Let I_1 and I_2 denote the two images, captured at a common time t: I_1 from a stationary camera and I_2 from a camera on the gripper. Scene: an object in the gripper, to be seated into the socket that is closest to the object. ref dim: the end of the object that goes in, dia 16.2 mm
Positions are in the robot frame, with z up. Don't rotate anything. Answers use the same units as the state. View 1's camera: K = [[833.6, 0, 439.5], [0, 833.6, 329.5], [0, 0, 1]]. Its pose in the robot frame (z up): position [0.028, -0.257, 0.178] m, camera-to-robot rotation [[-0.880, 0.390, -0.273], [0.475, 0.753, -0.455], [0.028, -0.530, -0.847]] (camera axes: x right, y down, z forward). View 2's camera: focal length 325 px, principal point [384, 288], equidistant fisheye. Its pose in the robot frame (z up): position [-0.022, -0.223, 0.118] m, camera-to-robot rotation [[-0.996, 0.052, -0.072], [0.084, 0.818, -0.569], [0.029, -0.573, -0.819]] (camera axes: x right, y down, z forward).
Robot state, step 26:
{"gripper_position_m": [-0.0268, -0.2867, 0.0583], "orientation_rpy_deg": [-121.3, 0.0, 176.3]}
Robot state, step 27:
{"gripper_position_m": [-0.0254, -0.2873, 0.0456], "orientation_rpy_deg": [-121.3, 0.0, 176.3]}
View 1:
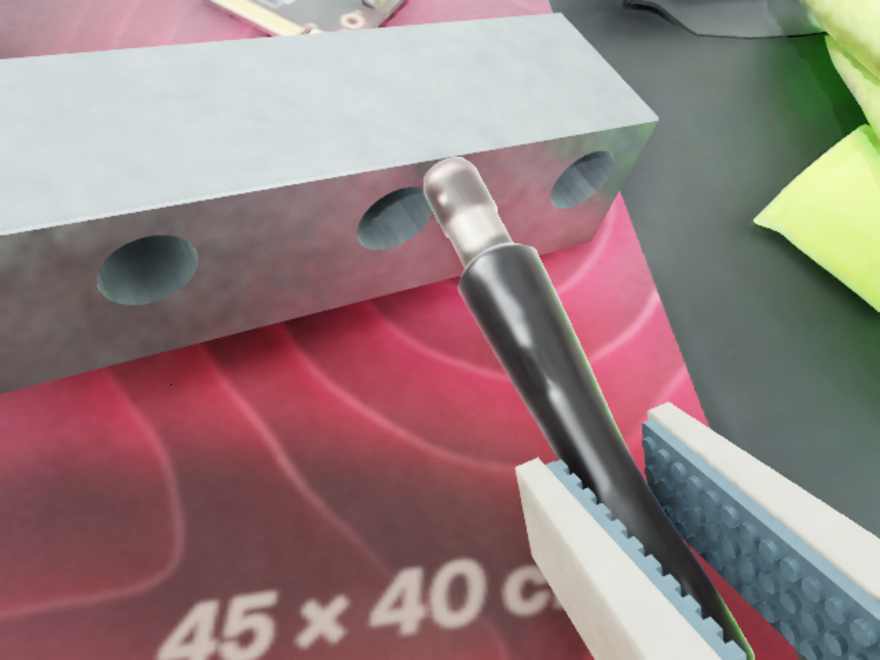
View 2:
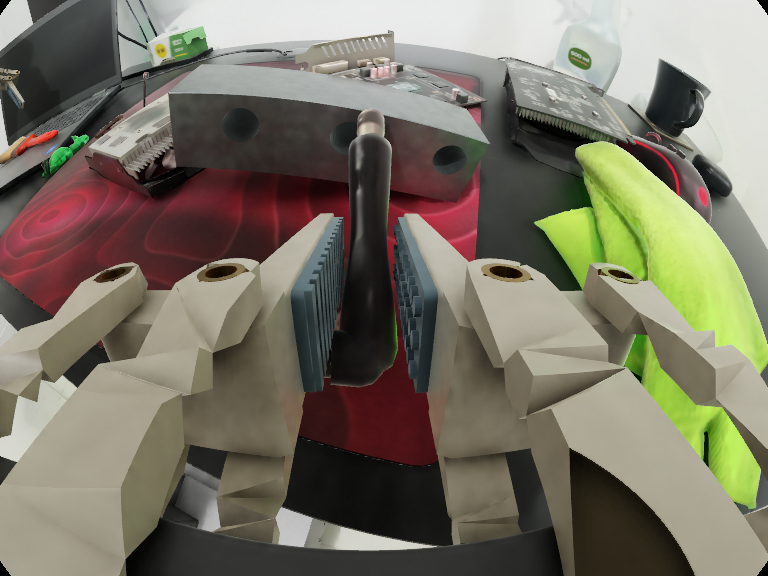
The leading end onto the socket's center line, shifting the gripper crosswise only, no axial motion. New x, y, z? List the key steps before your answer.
Now at [-0.0254, -0.2873, 0.0456]
Move by [0.0096, 0.0000, -0.0121]
x: -0.0254 + 0.0096 = -0.0158
y: -0.2873 + 0.0000 = -0.2873
z: 0.0456 - 0.0121 = 0.0335
Answer: [-0.0158, -0.2873, 0.0335]

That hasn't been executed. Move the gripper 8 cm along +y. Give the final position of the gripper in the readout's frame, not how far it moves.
[-0.0254, -0.2073, 0.0456]
